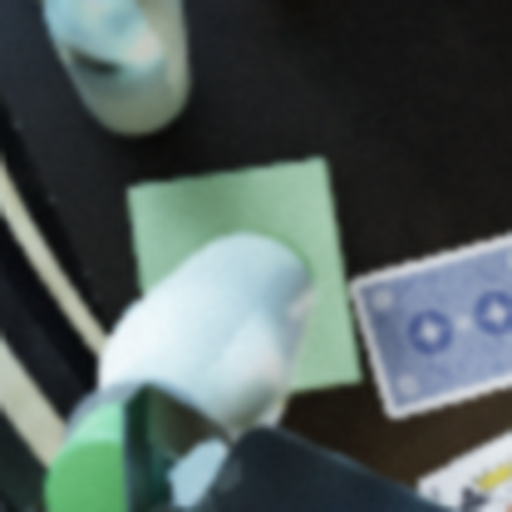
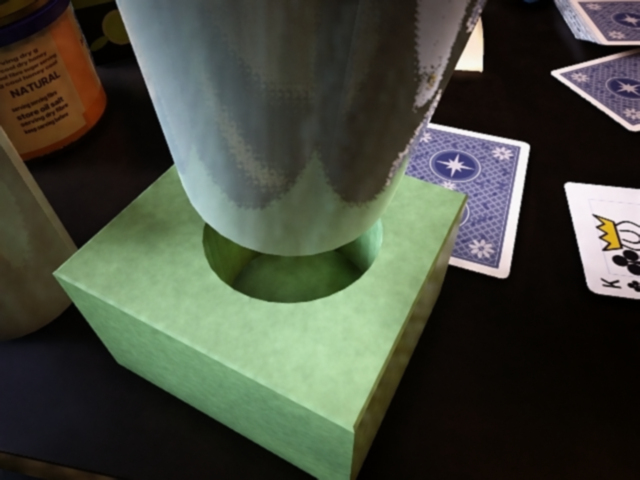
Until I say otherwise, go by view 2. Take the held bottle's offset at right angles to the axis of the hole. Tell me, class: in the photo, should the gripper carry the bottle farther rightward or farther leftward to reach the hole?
It should carry it farther leftward.

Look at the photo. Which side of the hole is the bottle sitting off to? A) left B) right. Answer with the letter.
B

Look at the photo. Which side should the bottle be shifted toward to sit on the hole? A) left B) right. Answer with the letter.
A

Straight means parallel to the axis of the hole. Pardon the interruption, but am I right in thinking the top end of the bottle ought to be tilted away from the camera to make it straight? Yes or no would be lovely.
Yes

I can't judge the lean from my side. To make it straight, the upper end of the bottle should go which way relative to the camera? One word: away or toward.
away

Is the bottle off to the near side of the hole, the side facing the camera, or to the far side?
near

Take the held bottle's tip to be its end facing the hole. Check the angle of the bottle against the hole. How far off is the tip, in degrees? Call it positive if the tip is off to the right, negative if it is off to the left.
-4°

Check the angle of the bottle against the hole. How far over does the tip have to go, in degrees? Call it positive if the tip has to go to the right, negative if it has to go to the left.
+4°
